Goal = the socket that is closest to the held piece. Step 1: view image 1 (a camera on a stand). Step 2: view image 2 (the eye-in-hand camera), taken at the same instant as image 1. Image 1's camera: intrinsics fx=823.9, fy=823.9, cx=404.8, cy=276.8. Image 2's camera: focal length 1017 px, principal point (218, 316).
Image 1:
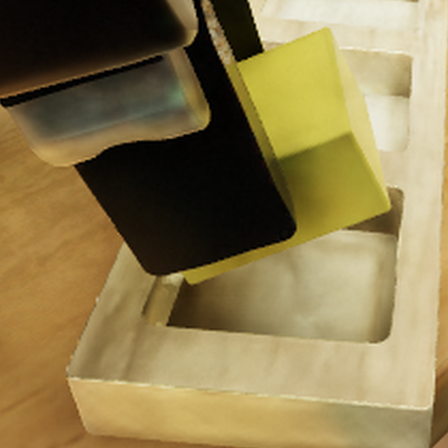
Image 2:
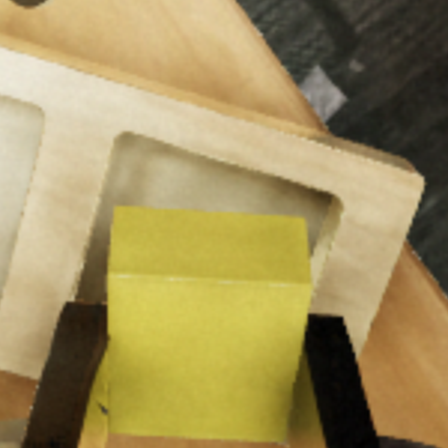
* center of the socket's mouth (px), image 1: (285, 249)
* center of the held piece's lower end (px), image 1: (284, 189)
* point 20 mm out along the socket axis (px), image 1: (280, 152)
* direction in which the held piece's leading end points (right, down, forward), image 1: [0.31, 0.63, 0.71]
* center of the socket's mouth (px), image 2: (199, 271)
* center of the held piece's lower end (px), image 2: (203, 293)
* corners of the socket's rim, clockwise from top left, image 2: (117, 127), (347, 197), (274, 402), (57, 342)
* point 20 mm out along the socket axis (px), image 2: (200, 308)
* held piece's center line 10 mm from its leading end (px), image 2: (203, 336)
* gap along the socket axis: 13.2 mm
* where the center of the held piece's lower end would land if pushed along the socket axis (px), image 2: (202, 270)
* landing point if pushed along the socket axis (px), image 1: (286, 251)
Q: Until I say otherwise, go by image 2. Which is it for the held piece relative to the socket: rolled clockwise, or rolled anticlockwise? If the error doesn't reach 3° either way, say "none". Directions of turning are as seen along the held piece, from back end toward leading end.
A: anticlockwise
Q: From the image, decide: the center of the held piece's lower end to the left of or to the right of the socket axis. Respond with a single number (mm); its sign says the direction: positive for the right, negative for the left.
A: 0.5
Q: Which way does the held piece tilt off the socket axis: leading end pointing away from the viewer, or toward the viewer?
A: toward
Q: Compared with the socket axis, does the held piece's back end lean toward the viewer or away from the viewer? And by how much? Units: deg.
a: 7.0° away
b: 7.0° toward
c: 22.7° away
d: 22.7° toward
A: c
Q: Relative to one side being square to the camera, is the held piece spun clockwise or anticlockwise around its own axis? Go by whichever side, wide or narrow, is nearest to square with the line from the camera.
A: clockwise
